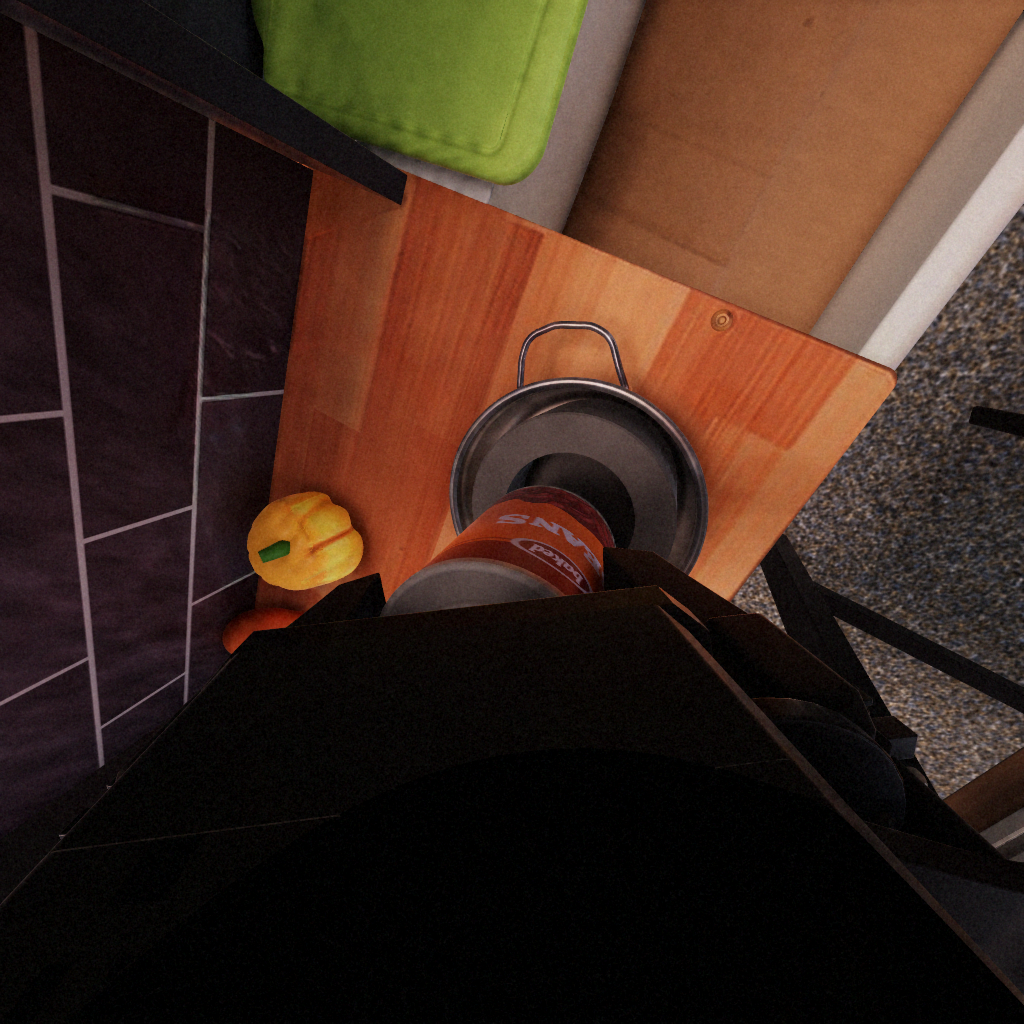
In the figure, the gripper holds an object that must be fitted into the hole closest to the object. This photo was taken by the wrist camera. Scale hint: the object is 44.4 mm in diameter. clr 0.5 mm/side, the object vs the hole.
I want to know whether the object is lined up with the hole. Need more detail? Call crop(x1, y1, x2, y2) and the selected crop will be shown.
crop(440, 410, 690, 660)
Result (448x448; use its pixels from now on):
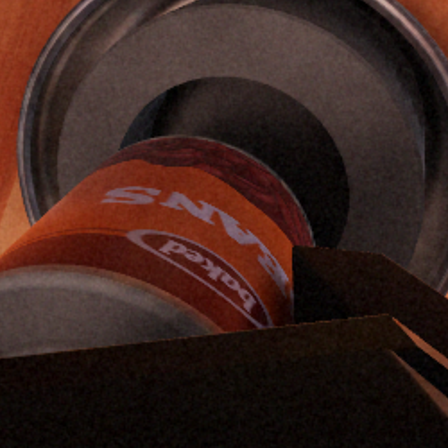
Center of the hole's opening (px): [225, 193]
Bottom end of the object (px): [186, 258]
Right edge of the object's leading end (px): [316, 273]
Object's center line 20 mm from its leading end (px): [162, 305]
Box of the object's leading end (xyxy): [66, 133, 316, 372]
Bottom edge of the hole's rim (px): [221, 299]
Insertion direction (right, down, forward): [0.34, -0.32, 0.88]
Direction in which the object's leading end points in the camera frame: [0.25, -0.27, 0.93]
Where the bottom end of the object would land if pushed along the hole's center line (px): [210, 221]
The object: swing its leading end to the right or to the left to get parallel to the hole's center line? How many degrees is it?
5° right
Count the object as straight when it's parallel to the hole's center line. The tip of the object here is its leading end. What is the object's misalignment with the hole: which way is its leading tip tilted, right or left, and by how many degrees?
Left, 5 degrees
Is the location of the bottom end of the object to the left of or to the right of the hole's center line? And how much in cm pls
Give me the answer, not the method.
0.3 cm left
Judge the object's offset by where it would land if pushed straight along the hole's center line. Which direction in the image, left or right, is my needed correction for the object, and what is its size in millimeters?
Right, 3 mm
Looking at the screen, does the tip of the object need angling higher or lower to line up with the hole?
Higher
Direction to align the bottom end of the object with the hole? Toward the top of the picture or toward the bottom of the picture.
Up
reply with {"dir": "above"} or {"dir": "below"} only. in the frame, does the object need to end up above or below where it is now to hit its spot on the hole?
{"dir": "above"}
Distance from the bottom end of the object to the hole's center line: 0.7 cm
